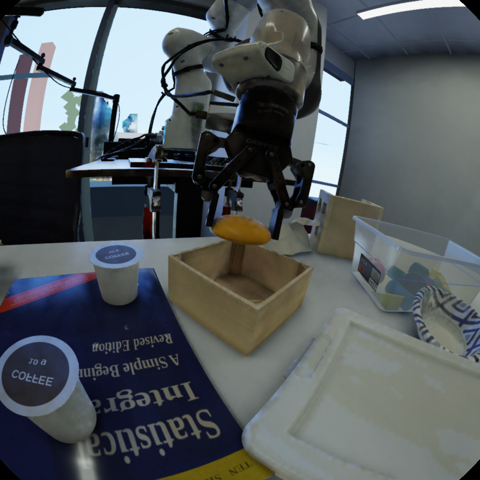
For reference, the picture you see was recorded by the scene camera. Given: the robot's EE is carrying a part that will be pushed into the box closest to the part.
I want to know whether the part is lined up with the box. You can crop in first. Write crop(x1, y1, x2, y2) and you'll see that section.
crop(80, 150, 350, 420)
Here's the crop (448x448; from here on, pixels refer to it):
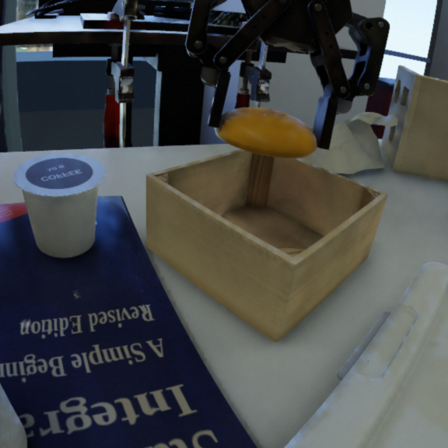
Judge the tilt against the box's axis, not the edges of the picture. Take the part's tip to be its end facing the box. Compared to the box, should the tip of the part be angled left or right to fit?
Right.
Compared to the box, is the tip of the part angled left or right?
Left.
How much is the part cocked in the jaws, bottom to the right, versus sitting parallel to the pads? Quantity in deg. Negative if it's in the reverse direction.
3
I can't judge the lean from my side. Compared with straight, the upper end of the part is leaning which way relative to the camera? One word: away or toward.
away
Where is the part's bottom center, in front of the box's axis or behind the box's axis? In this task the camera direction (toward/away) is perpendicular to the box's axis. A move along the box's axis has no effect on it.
Behind
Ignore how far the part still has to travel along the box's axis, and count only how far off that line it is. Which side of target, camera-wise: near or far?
Far.
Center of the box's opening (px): [273, 186]
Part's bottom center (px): [264, 141]
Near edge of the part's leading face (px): [261, 156]
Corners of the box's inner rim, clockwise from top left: [153, 176], [262, 145], [381, 193], [294, 259]
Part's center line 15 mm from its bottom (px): [268, 121]
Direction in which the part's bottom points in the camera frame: [-0.20, 0.94, 0.28]
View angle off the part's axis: 75°
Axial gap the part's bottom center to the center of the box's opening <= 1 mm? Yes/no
No
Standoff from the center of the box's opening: 31.1 mm
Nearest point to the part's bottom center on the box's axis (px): [280, 146]
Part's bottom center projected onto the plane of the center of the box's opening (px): [259, 180]
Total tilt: 5°
